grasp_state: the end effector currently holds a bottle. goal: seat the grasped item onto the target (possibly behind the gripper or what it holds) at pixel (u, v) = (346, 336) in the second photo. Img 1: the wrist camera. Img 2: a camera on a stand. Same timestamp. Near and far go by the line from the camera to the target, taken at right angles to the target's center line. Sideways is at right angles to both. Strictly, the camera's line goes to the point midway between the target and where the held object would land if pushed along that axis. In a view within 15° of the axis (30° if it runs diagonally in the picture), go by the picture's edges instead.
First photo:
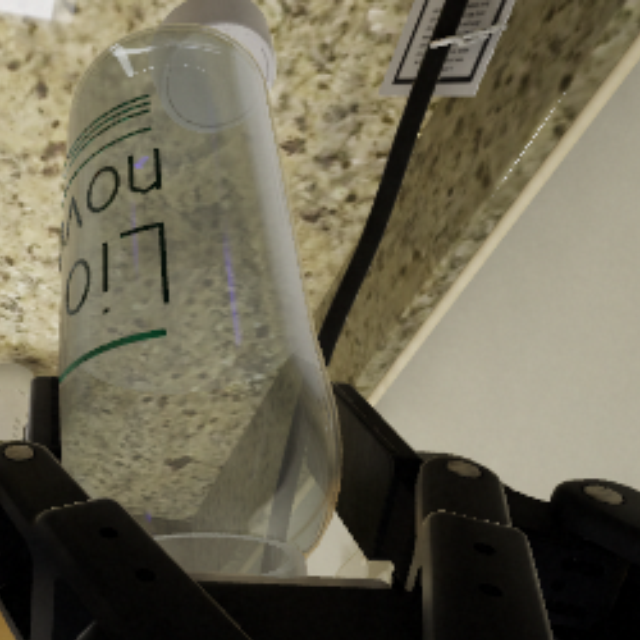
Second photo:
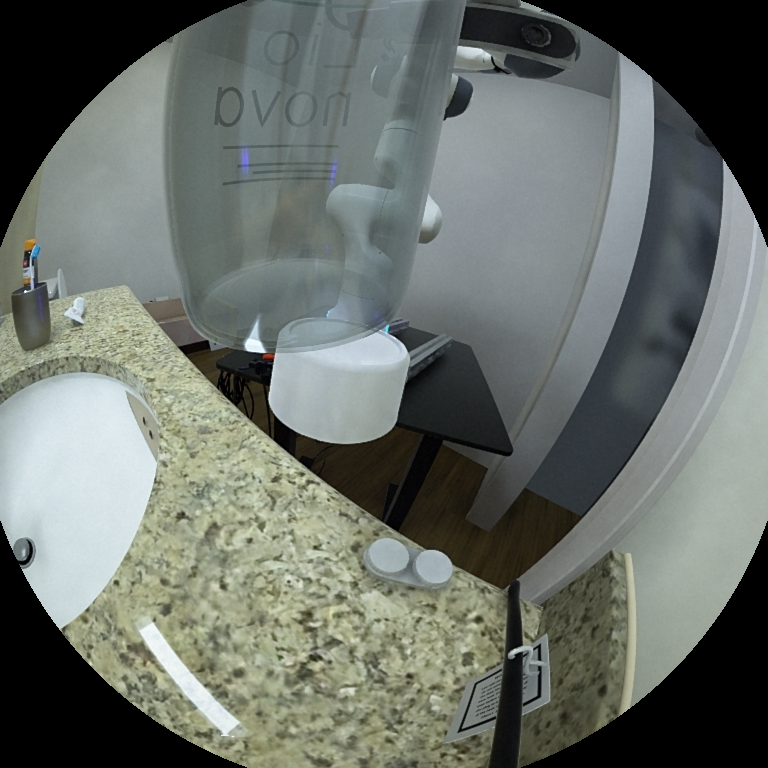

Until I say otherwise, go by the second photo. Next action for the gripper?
Tilt the bottle's tail end 8° right and 13° away from the camera, pivoting on its leading end. Shift the bottle 1.5 cm right and 0.5 cm toward the camera. Then guide it straight on.
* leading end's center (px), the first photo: (165, 105)
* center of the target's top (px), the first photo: (217, 80)
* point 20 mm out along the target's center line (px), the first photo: (227, 112)
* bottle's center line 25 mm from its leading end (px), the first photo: (170, 168)
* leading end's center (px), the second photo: (294, 294)
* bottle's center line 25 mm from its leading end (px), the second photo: (296, 196)
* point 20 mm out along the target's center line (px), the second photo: (364, 258)
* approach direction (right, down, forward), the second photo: [-0.24, 0.86, 0.44]
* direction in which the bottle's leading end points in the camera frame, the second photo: [-0.14, 0.74, 0.66]
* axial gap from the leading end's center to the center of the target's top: 0.7 cm
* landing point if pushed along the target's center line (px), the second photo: (291, 322)
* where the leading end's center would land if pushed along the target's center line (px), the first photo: (163, 93)
